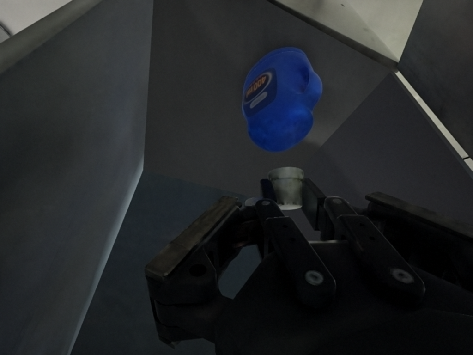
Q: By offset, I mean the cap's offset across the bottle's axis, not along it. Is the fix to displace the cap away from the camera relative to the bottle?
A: No
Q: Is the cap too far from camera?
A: Yes
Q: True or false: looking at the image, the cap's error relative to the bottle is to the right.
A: False
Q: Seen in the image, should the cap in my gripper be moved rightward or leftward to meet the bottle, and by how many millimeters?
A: Rightward, 2.3 mm
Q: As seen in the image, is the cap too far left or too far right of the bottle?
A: Too far left
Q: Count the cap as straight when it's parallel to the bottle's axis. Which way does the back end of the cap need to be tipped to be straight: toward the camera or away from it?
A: The back end needs to be tipped toward the camera.
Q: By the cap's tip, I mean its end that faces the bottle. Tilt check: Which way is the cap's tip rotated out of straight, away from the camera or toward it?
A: The tip is rotated 19° toward the camera.
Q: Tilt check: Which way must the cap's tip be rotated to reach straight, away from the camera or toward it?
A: The tip must be rotated 19° away from the camera.
